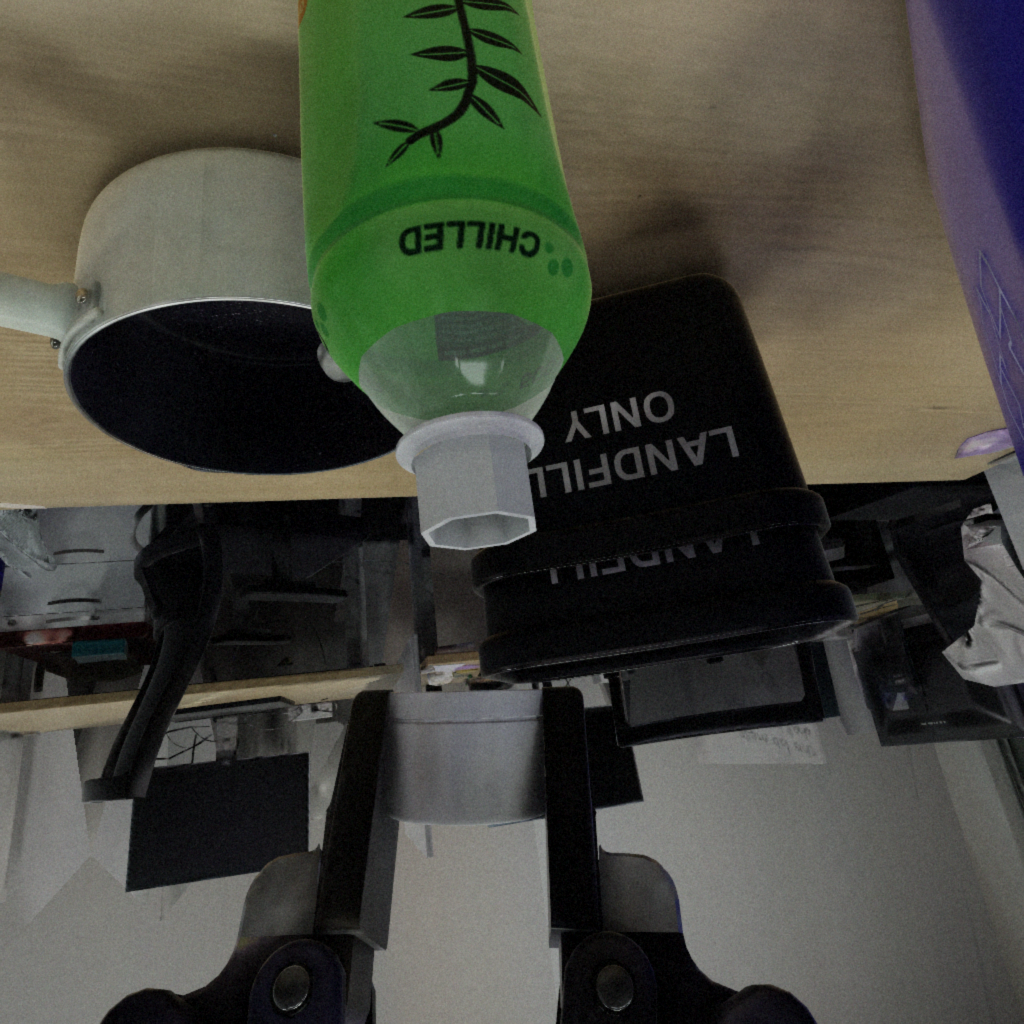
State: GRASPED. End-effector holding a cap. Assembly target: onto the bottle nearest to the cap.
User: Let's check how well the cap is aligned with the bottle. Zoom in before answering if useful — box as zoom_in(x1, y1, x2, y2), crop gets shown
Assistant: zoom_in(250, 460, 690, 900)
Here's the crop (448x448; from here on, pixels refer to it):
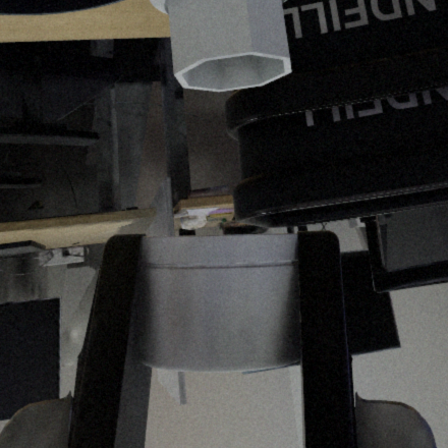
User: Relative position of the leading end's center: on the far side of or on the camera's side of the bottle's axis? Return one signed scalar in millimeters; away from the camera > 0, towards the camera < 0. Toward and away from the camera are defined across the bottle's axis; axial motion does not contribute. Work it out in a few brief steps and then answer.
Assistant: Leading end at (223, 234), bottle at (234, 73)
Gap along the axis ≈ 31.4 mm
Pushed straight on, it lands at (206, 72)
Its miss has a component of 4.0 px towards the camera
Scale that way ≈ 1.53 px/mm
Offset = 4.0 / 1.53 = 2.6 mm
=> -2.6
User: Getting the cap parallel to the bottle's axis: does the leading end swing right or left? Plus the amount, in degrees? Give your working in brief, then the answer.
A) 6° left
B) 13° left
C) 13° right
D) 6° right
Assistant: Leading end at (223, 234)
20 mm back along its center line: (223, 352)
If it were straight, that would be at (235, 352)
The difference has a component of 12.3 px left
At about 5.77 px/mm, that's 12.3 / 5.77 = 2.1 mm
Its back end leans asin(2.1 / 20) = 6° that way, so its leading end points right
=> A
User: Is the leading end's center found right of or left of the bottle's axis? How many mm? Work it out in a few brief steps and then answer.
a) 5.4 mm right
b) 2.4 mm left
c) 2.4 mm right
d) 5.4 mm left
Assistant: Leading end at (223, 234), bottle at (234, 73)
Gap along the axis ≈ 31.4 mm
Pushed straight on, it lands at (206, 72)
Its miss has a component of 27.1 px left
Scale that way ≈ 4.98 px/mm
Offset = 27.1 / 4.98 = 5.4 mm
=> d
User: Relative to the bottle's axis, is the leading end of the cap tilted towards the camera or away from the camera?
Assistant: Towards
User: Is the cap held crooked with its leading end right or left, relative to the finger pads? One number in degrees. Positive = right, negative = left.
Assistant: 0
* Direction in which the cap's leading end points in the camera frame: [-0.02, -0.96, 0.27]
